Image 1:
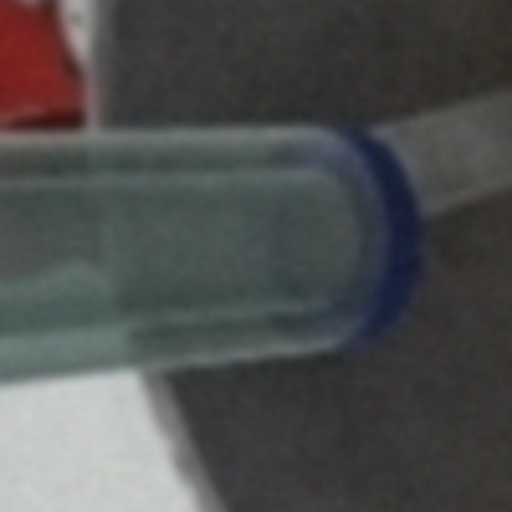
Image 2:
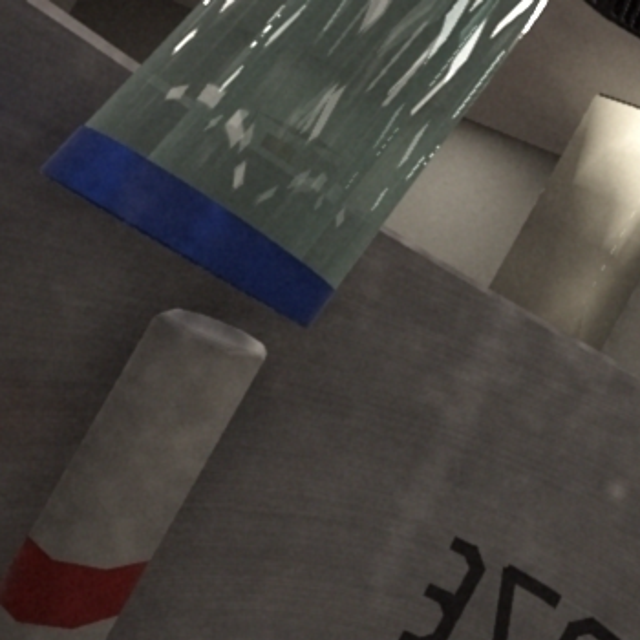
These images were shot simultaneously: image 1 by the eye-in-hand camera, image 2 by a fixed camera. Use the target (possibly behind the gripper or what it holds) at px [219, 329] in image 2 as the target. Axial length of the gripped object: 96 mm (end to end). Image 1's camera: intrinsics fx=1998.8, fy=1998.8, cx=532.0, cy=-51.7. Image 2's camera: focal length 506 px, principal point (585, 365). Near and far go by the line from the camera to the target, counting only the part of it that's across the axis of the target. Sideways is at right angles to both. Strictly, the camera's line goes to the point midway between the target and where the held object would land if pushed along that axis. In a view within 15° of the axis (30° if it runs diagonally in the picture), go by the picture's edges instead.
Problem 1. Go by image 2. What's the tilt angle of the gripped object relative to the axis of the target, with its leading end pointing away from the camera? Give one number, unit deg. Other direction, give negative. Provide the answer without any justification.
-8
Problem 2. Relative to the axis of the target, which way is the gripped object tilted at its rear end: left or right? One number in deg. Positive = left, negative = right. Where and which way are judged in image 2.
-7
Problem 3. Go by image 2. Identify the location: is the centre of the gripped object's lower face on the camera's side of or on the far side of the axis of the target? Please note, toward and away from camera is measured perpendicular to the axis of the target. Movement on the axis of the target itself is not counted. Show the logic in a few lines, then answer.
Image 2: leading end at (191, 262), target at (219, 329)
Image 1: leading end at (348, 235), target at (384, 176)
Let g be the gap along the axis, d the offset away from image 2's camera, and s the offset to the right in image 2
s ≈ -5.7 mm
In image 2 it looks 6.0 mm out along the axis: 0.98 g + 0.21 d + 0.01 s = 6.0
In image 1 it looks 5.9 mm across the axis (down is positive): -0.77 d - 0.64 s = 5.9
Solving: g = 6.8 mm, d = -2.9 mm
Answer: Camera's side
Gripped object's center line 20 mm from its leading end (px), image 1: (226, 244)
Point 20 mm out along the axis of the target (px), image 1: (272, 211)
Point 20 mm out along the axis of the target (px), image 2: (297, 193)
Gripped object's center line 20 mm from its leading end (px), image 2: (296, 134)
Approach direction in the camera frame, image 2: [-0.48, 0.88, -0.02]
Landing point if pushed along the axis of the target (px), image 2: (162, 313)
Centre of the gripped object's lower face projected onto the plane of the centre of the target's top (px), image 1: (384, 223)
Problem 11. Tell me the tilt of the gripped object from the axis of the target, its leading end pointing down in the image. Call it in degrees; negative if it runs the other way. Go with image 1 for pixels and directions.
11
